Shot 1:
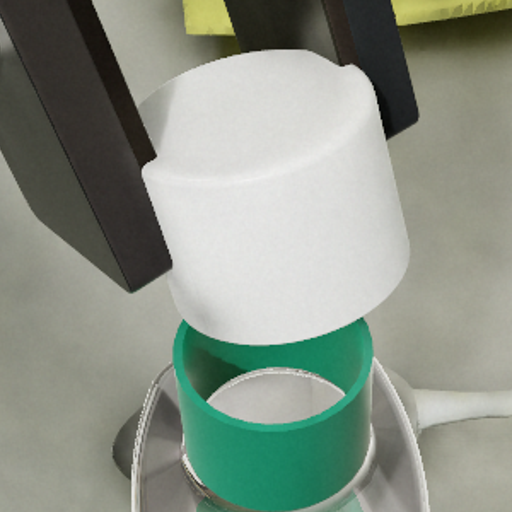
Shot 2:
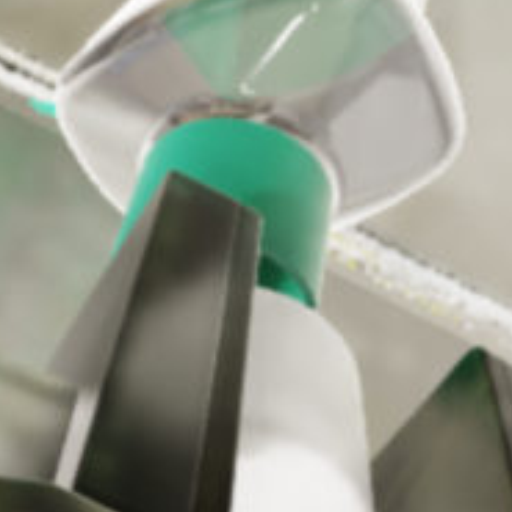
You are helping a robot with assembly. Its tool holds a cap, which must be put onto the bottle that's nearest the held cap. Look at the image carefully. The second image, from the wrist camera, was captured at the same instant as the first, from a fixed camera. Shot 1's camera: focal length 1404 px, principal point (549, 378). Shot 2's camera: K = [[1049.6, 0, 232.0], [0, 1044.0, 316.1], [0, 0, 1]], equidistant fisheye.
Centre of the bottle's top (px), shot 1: (273, 349)
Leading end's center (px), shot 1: (292, 269)
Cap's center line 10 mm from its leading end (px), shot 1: (268, 184)
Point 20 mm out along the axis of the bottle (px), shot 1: (267, 217)
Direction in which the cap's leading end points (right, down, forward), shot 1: [0.11, 0.75, 0.65]
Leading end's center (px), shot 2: (226, 396)
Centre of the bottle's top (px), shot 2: (208, 305)
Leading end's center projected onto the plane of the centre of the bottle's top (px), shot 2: (243, 315)
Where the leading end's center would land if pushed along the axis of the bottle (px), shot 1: (294, 329)

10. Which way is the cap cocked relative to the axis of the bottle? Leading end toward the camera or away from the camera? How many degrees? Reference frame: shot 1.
Toward, 15°

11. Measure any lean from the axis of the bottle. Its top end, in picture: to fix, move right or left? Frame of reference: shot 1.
right

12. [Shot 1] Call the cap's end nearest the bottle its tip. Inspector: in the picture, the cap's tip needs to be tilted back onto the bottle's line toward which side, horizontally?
Left

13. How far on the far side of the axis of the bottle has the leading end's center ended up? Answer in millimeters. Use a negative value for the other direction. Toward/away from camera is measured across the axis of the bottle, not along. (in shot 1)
2.6

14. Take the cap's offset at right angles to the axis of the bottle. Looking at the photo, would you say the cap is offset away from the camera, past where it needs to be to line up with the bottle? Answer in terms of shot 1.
Yes

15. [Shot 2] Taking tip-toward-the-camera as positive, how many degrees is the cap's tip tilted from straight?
-18 degrees
